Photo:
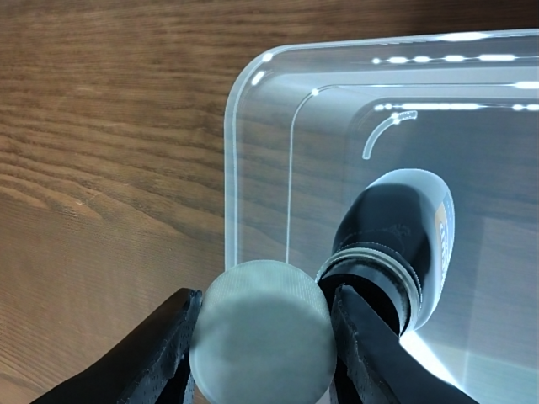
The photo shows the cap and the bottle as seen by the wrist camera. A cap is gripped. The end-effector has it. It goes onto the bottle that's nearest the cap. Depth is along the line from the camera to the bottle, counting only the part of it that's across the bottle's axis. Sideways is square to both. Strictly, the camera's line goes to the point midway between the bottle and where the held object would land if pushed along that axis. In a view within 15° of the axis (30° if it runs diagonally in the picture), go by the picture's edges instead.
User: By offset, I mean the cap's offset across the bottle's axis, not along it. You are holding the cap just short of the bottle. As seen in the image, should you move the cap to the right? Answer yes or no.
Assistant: Yes
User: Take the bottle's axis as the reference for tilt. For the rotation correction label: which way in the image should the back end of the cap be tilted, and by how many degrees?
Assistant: Left, 23°
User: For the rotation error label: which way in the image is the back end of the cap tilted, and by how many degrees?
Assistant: Right, 23°
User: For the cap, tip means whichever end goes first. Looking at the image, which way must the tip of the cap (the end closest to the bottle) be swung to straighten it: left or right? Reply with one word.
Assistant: right
